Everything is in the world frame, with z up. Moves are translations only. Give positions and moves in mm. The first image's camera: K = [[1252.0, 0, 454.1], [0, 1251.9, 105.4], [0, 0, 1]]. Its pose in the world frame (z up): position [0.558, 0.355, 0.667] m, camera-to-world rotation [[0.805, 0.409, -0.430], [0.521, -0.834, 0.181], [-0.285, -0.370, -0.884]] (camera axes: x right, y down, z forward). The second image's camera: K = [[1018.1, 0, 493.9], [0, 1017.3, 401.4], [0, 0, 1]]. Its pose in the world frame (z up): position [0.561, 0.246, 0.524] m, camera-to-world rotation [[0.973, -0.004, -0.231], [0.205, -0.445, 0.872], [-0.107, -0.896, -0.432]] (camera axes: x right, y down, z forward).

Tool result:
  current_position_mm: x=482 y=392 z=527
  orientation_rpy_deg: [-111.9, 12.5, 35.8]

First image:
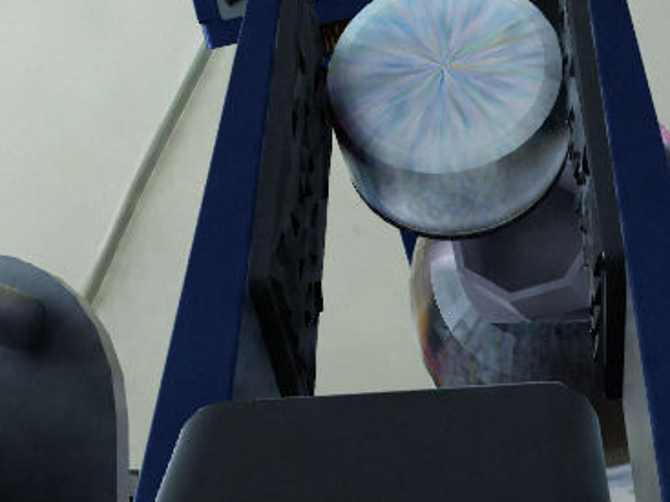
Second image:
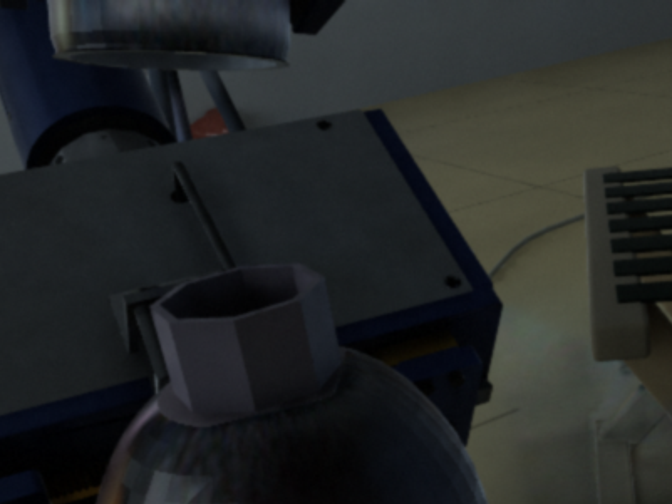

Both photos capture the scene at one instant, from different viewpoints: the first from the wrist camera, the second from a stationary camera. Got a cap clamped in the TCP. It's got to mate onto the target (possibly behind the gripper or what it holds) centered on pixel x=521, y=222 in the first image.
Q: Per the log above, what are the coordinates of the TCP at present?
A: x=482 y=392 z=527
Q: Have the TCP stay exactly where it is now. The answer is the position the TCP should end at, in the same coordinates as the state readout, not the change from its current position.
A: x=482 y=392 z=527
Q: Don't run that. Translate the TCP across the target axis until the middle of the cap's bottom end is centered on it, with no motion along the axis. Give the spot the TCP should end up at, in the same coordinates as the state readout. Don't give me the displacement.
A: x=484 y=391 z=527
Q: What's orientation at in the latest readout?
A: [-111.9, 12.5, 35.8]
